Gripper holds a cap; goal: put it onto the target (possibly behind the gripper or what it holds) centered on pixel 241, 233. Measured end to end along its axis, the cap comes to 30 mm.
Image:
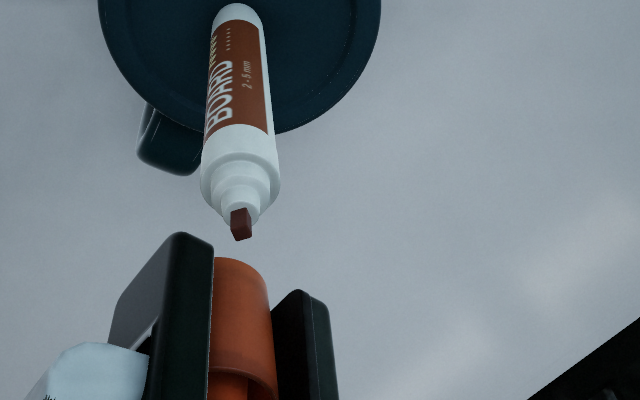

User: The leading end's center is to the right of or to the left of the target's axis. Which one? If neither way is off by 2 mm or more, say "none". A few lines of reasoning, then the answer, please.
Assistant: Leading end at [217, 294], target at [241, 233]
Gap along the axis ≈ 15.4 mm
Pushed straight on, it lands at [219, 240]
Its miss has a component of 22.0 px to the left
Scale that way ≈ 5.02 px/mm
Offset = 22.0 / 5.02 = 4.4 mm
=> left
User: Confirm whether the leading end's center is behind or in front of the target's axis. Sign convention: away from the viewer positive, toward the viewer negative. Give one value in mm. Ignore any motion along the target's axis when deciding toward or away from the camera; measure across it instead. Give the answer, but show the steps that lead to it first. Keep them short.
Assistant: Leading end at [217, 294], target at [241, 233]
Gap along the axis ≈ 15.4 mm
Pushed straight on, it lands at [219, 240]
Its miss has a component of 6.9 px away from the viewer
Scale that way ≈ 3.88 px/mm
Offset = 6.9 / 3.88 = 1.8 mm
=> 1.8
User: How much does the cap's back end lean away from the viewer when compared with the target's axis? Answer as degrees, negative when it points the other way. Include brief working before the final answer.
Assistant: Leading end at [217, 294]
20 mm back along its center line: [215, 381]
If it were straight, that would be at [215, 381]
The difference has a component of 0.8 px toward the viewer
At about 4.14 px/mm, that's 0.8 / 4.14 = 0.2 mm
Its back end leans asin(0.2 / 20) = 1° that way, so its leading end points away from the viewer
=> -1
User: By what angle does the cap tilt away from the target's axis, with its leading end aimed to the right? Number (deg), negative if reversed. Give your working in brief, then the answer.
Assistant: Leading end at [217, 294]
20 mm back along its center line: [215, 381]
If it were straight, that would be at [215, 381]
The difference has a component of 0.1 px to the right
At about 6.39 px/mm, that's 0.1 / 6.39 = 0.0 mm
Its back end leans asin(0.0 / 20) = 0° that way
=> 0
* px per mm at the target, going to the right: 5.0
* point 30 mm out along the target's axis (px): [243, 347]
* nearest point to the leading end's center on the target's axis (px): [242, 286]
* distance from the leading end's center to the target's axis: 4.7 mm
